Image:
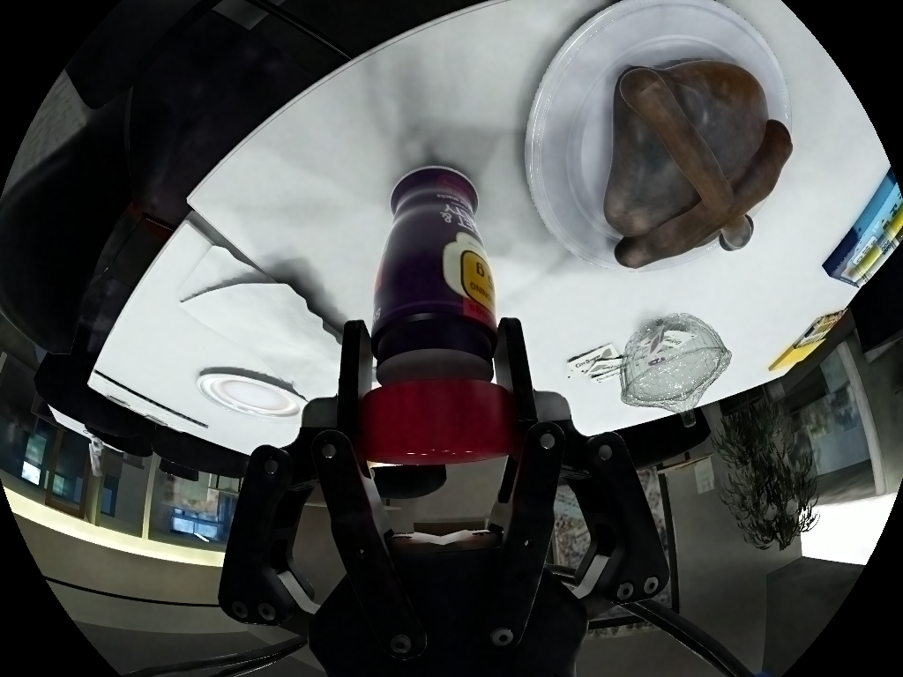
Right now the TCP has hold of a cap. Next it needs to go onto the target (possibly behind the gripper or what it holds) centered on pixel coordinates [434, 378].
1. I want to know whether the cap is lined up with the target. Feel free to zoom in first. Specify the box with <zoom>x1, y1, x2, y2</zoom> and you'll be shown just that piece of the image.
<zoom>330, 310, 540, 520</zoom>
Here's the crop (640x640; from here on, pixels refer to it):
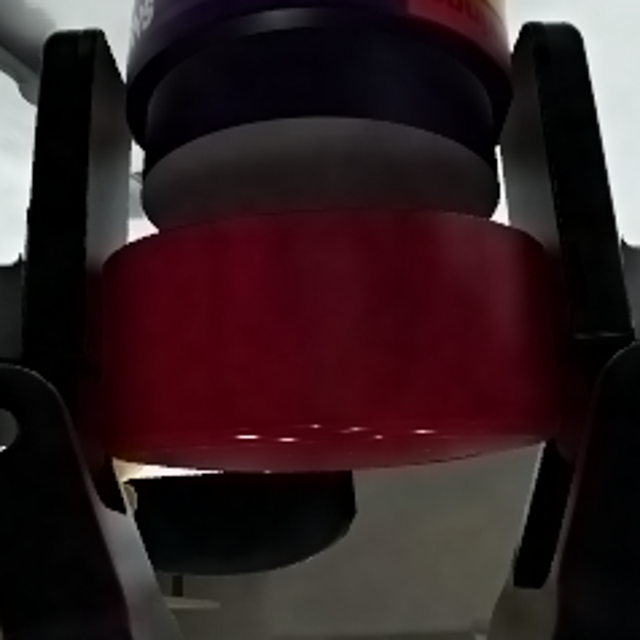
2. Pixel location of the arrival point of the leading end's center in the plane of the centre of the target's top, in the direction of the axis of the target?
(322, 210)
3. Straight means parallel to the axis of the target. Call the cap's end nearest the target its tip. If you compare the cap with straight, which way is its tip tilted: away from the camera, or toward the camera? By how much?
Toward the camera, 7 degrees
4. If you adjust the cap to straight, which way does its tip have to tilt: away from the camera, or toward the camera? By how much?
Away from the camera, 7 degrees
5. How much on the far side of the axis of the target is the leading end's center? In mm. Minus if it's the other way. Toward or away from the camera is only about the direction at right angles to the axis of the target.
0.5
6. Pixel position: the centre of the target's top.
(320, 208)
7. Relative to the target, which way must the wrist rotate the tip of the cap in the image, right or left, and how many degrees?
Right, 2 degrees
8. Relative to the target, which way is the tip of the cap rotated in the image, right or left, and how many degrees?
Left, 2 degrees
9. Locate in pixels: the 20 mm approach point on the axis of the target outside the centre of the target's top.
(323, 373)
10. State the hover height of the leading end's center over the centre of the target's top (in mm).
8.2
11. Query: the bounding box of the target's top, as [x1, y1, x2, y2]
[141, 118, 497, 274]
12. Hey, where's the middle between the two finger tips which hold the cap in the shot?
(315, 39)
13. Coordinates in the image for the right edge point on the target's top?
(499, 205)
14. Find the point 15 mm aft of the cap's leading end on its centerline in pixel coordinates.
(330, 406)
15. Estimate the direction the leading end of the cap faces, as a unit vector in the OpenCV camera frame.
[-0.06, -0.91, 0.42]
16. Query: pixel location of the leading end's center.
(323, 275)
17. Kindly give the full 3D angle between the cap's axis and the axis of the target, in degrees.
8
